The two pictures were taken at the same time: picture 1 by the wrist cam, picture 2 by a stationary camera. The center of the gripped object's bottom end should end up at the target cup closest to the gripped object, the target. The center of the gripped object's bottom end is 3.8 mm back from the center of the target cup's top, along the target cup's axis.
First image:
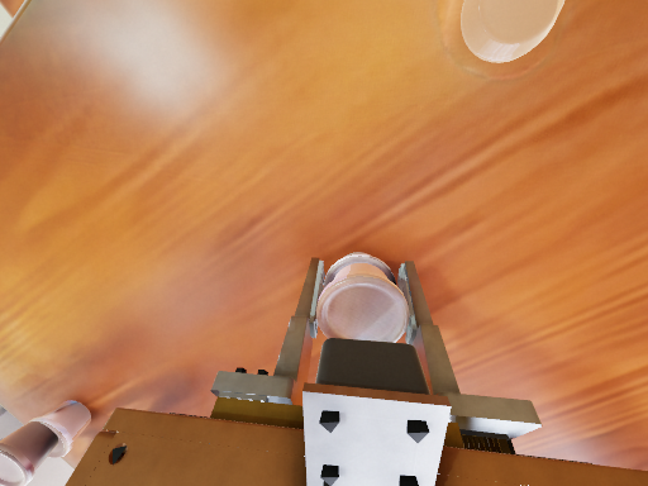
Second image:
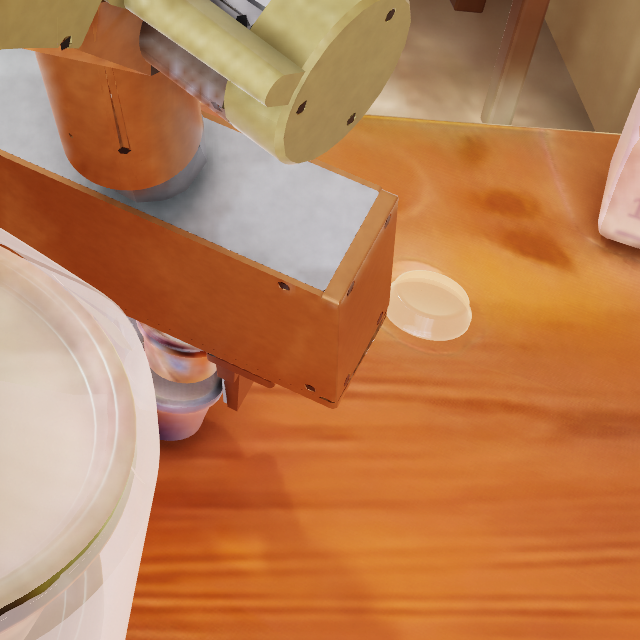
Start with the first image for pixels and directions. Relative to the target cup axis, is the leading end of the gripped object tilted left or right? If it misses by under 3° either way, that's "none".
none
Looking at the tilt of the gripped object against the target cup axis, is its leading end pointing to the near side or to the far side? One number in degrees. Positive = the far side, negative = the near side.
-6
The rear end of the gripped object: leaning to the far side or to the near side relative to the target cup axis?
Far side
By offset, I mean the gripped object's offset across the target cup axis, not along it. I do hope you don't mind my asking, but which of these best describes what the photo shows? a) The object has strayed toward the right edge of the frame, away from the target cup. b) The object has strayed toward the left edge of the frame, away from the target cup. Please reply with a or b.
a
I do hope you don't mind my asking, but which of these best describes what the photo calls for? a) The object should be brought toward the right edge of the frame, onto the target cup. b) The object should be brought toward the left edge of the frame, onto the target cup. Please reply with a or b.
b
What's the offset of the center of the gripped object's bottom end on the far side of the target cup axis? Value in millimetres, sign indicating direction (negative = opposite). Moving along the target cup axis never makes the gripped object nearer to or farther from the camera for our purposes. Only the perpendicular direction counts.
-4.5
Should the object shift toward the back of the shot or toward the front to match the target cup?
Toward the back
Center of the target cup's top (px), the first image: [359, 291]
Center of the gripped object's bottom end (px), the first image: [360, 287]
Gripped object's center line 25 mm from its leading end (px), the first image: [361, 317]
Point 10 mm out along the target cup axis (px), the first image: [360, 300]
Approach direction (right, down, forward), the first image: [0.11, -0.28, 0.96]
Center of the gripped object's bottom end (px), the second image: [182, 357]
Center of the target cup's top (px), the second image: [175, 370]
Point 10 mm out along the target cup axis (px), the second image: [179, 351]
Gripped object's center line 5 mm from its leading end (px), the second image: [183, 348]
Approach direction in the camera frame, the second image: [-0.21, 0.75, 0.62]
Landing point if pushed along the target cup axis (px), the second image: [180, 364]
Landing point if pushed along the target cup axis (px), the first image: [360, 284]
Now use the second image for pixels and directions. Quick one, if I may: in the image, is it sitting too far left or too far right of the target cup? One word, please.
right
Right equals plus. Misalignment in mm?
1.8 mm
